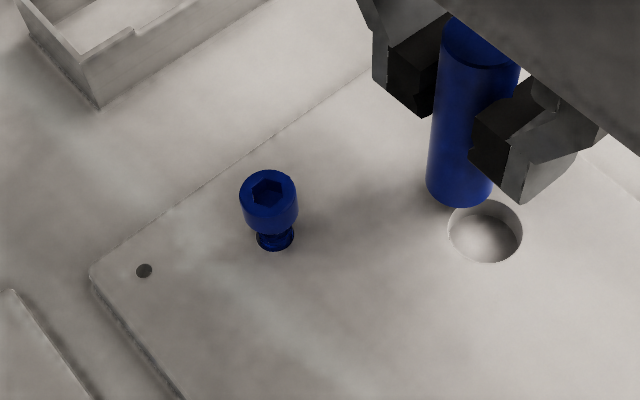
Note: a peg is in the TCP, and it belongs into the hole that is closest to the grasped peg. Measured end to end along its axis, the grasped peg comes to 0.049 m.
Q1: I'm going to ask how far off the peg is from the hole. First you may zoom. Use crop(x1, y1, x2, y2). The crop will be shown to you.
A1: crop(320, 0, 640, 320)
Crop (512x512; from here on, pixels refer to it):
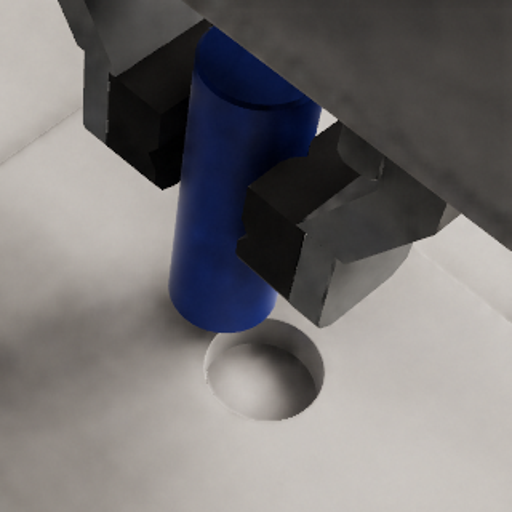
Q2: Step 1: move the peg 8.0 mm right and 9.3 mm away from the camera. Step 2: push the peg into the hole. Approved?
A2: No. That move goes the wrong way. Move the peg 8.0 mm right and 9.3 mm towards the camera. Then slide it straight in.
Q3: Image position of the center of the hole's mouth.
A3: [264, 368]
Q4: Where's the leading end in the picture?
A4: [222, 289]
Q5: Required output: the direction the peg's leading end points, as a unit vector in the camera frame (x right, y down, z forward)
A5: [0.04, 0.54, 0.84]
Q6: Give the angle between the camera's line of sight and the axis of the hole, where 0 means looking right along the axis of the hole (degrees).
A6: 30
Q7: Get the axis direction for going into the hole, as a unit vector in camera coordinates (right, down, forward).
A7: [0.06, 0.52, 0.85]
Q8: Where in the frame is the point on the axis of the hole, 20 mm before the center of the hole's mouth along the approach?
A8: [279, 295]
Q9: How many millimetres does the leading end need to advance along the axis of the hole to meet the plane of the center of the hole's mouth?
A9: 4.7 mm
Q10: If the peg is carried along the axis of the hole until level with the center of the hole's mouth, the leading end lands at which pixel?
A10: [220, 305]
